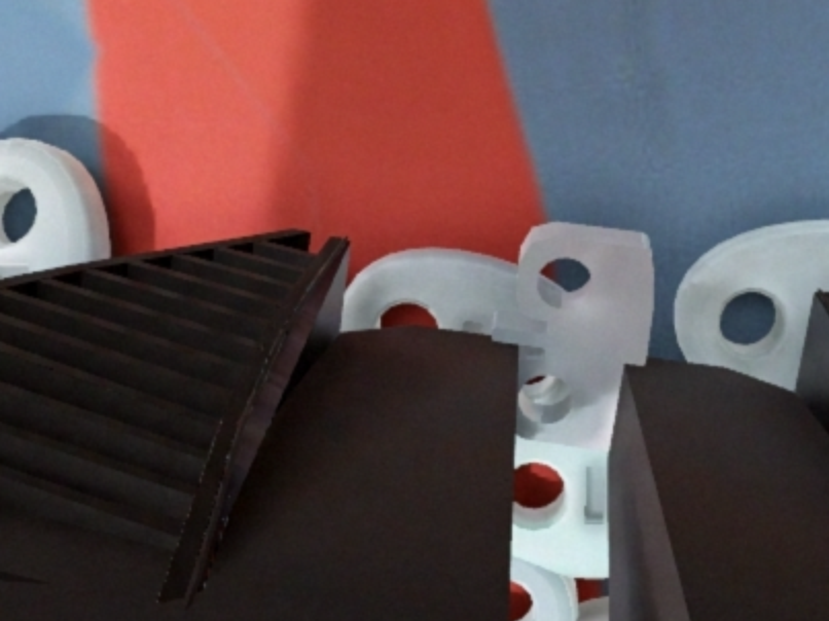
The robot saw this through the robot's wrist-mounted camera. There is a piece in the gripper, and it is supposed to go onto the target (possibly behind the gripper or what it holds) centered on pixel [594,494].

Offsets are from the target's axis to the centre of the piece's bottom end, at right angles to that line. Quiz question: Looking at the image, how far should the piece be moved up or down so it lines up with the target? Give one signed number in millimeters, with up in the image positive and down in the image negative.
-15 mm

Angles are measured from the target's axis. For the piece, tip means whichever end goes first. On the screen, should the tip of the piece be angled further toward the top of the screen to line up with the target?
No

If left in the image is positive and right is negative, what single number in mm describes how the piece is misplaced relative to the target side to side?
+2 mm

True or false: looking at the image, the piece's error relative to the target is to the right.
False

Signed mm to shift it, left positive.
-2 mm
